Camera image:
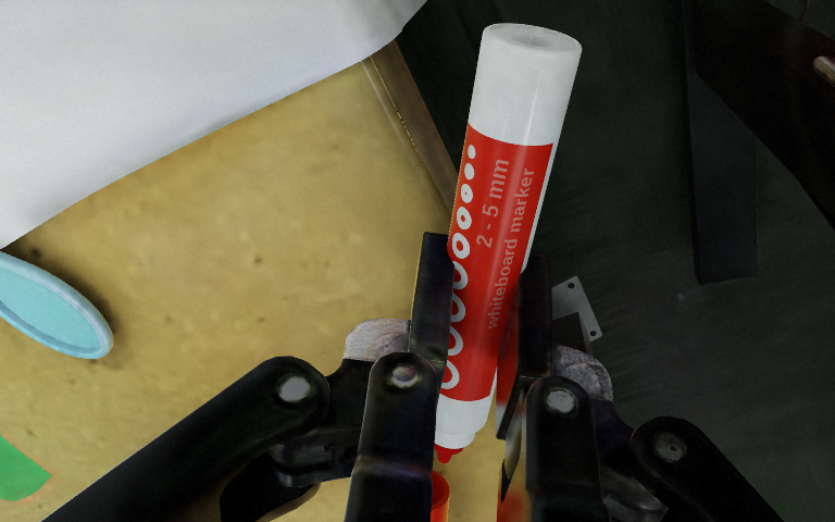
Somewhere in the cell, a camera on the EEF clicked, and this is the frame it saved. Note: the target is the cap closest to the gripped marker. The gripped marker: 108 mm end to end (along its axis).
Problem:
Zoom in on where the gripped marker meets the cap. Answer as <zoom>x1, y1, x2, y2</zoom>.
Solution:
<zoom>290, 262, 550, 522</zoom>
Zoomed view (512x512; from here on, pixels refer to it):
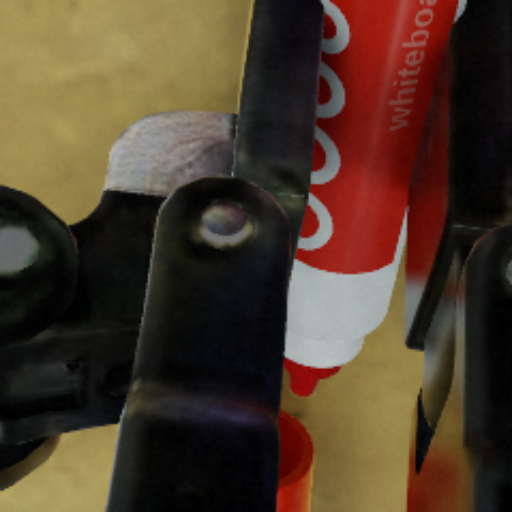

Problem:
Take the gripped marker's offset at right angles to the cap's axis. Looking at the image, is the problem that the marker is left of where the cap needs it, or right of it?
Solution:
It's right of it.

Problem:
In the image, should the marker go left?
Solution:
Yes

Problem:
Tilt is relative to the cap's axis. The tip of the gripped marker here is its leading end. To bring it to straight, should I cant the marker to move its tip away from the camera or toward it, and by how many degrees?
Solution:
Tip toward the camera, 2°

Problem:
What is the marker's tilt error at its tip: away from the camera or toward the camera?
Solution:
The tip is off by 2° away from the camera.

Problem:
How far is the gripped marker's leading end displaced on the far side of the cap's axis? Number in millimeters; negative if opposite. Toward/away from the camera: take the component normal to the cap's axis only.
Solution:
-6.5

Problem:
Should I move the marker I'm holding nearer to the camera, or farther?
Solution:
I should move it farther.

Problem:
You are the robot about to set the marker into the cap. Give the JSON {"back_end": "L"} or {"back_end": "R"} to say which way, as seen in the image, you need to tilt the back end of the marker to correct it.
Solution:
{"back_end": "L"}

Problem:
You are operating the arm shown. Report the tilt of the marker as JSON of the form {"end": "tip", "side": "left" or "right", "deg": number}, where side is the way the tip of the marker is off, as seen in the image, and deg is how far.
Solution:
{"end": "tip", "side": "left", "deg": 4}

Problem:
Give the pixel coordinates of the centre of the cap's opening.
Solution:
(255, 445)

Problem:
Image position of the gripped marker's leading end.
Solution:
(302, 387)

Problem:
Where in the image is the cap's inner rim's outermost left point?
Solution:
(207, 439)

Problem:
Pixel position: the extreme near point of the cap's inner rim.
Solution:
(250, 482)

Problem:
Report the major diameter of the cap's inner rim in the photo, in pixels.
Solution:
97 px

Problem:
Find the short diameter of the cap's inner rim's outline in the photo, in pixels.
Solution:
72 px

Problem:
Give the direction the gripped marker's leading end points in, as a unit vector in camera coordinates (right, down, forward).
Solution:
[-0.13, 0.85, 0.51]

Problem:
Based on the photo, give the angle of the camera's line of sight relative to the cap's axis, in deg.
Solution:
44°

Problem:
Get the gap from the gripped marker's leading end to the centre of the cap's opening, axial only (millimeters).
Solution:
17.8 mm

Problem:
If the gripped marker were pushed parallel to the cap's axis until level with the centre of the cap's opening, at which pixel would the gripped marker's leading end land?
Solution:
(290, 485)
